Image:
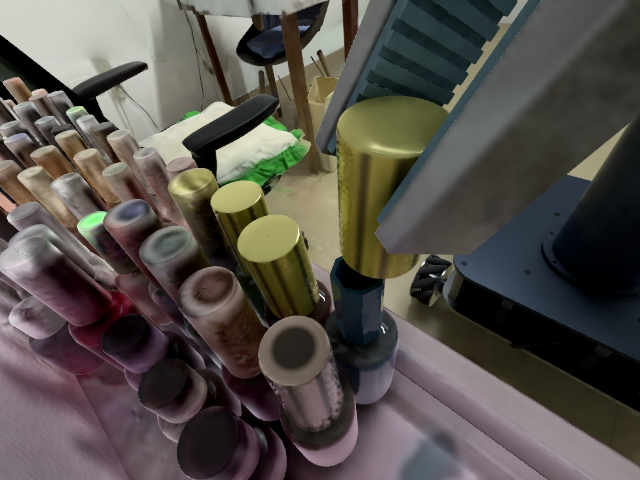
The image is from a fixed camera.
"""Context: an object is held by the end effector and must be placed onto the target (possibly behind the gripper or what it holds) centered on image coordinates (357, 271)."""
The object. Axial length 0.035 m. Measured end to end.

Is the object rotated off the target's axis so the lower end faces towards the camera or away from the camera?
Away
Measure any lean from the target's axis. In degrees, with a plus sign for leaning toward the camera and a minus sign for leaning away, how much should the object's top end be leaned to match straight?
-4°
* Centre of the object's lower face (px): (379, 245)
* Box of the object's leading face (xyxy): [339, 216, 420, 280]
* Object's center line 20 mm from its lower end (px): (387, 188)
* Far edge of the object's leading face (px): (378, 216)
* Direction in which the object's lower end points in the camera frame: [0.07, 0.63, 0.77]
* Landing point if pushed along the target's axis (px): (378, 270)
